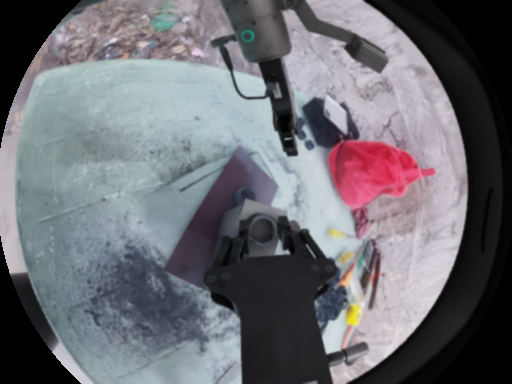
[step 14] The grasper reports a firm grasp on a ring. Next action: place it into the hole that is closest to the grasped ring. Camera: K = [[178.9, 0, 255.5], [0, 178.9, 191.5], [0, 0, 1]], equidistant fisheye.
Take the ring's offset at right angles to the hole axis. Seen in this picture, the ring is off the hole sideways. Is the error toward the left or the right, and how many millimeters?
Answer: Toward the right, 4.6 mm
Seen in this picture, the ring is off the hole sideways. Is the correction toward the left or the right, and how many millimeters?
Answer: Toward the left, 4.6 mm
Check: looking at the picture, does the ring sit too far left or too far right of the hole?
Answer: Too far right
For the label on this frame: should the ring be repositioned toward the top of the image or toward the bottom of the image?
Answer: Top
